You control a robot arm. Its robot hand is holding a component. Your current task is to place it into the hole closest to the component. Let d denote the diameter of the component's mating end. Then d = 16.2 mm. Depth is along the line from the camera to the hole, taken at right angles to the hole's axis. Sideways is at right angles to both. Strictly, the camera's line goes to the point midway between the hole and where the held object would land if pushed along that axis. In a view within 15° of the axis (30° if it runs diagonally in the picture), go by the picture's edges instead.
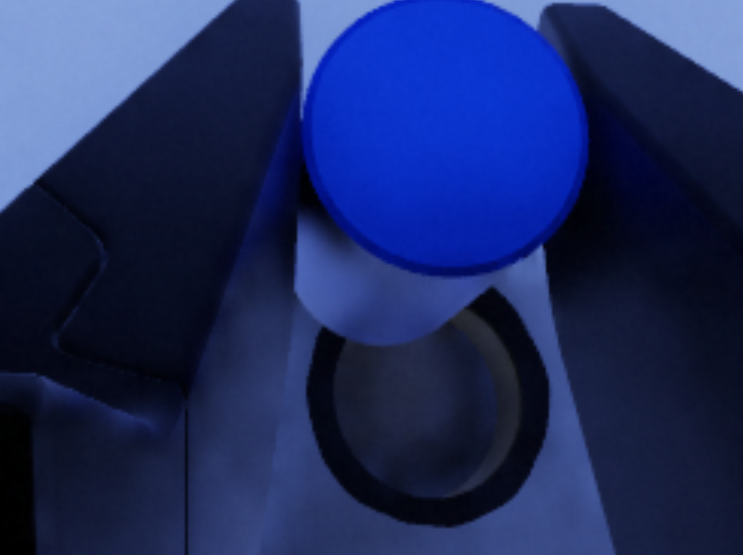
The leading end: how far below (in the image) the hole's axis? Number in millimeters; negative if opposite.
-12.5

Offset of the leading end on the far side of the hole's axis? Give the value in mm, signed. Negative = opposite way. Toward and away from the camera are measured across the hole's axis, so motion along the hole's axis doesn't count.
-0.4

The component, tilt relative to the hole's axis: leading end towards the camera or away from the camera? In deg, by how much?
Away, 9°

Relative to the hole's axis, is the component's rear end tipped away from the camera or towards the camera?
Towards
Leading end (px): (379, 247)
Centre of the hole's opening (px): (429, 394)
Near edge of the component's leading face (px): (296, 295)
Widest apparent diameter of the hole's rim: 206 px
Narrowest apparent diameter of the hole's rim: 186 px
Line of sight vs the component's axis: 9°
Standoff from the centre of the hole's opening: 10.2 mm
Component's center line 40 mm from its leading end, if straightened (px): (524, 132)
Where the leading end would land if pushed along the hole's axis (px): (354, 267)
